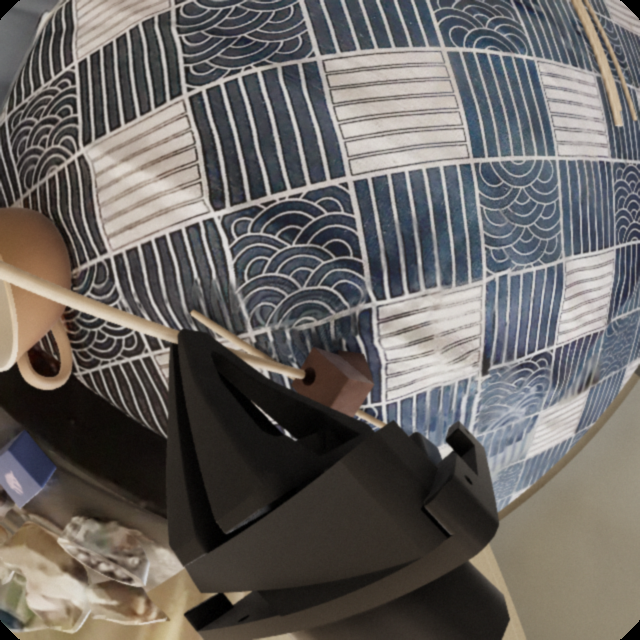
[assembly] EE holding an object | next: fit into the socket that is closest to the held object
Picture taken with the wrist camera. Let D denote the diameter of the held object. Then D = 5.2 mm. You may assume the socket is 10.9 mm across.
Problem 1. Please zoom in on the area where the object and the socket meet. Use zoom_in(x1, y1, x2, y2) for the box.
zoom_in(250, 330, 350, 430)
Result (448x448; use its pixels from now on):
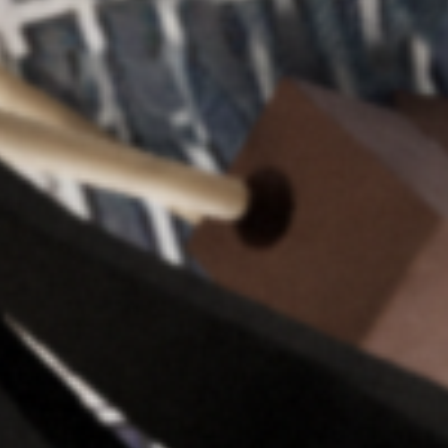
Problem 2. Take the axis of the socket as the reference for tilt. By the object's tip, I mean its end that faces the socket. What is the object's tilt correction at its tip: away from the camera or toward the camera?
The tip needs 7° toward the camera.
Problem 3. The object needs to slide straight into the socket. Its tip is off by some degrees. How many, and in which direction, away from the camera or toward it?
7 degrees, away from the camera.
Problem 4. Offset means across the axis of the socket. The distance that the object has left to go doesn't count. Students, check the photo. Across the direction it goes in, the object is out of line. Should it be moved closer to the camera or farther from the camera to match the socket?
Closer
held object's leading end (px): [234, 199]
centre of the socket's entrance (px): [263, 208]
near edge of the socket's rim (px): [293, 215]
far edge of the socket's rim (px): [234, 201]
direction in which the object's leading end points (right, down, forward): [0.58, 0.31, 0.75]
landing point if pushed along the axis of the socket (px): [248, 203]
